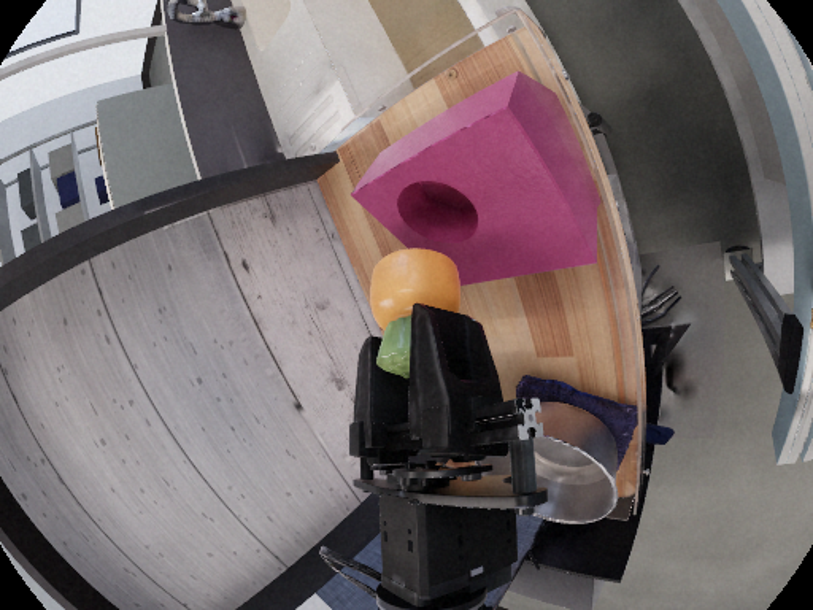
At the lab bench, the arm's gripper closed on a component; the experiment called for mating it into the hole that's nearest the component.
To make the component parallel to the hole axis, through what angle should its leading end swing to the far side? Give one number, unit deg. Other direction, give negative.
-5.2

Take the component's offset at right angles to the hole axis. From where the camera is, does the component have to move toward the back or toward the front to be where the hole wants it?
front
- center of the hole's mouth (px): (436, 214)
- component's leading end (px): (414, 273)
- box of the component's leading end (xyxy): [372, 247, 457, 294]
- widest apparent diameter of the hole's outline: 85 px
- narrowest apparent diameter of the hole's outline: 56 px
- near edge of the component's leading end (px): (424, 247)
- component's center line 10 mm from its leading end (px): (415, 293)
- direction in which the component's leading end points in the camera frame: [-0.01, -0.89, 0.46]
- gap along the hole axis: 28.4 mm
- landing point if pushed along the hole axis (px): (435, 227)
